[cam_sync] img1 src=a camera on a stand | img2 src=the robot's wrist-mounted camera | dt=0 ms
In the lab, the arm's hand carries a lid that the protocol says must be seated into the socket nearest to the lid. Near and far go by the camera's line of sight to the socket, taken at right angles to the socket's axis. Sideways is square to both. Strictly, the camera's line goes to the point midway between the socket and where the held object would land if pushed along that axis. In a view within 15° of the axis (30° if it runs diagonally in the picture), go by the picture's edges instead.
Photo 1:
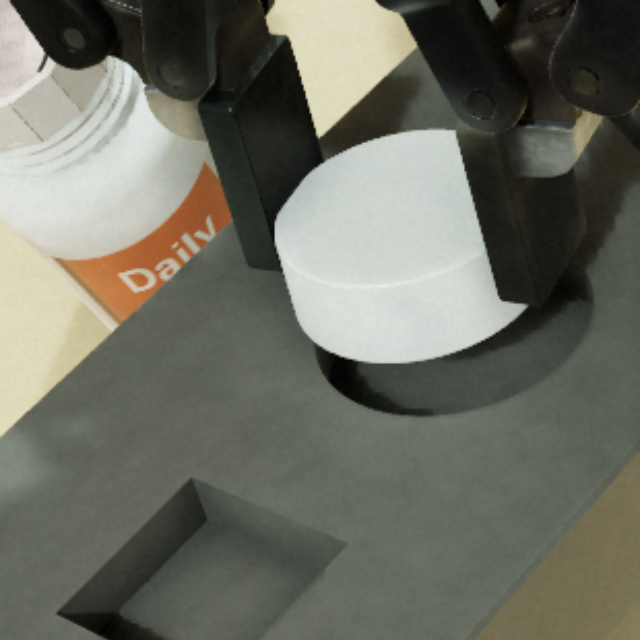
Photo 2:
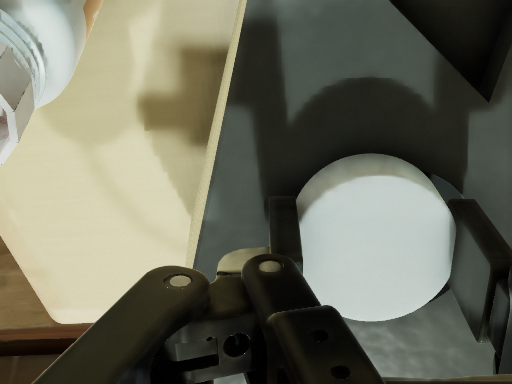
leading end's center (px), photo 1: (419, 280)
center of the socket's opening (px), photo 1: (452, 318)
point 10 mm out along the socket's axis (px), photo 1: (440, 274)
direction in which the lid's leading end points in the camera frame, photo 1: [0.28, 0.76, 0.58]
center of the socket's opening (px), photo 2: (393, 243)
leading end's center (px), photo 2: (366, 225)
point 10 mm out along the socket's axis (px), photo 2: (400, 260)
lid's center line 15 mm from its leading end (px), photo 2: (374, 248)
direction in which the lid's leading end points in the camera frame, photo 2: [0.04, -0.36, 0.93]
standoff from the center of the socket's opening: 1.6 mm
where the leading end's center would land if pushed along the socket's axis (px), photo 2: (365, 223)
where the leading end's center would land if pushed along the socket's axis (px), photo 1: (421, 287)
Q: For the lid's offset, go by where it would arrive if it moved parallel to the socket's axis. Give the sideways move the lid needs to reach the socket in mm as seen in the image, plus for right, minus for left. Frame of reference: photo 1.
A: +3.6 mm
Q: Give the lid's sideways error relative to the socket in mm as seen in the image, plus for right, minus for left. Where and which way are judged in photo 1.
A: -3.6 mm
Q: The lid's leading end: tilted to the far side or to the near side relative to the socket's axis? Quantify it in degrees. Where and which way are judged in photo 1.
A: near side, 2°
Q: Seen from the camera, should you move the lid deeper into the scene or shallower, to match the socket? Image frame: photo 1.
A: Shallower
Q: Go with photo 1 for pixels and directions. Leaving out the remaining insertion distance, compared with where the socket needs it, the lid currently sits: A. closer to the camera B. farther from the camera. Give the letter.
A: B
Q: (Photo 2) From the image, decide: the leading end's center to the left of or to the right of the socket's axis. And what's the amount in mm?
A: left, 5.7 mm
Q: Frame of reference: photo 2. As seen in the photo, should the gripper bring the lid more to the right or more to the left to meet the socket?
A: It should bring it more to the right.
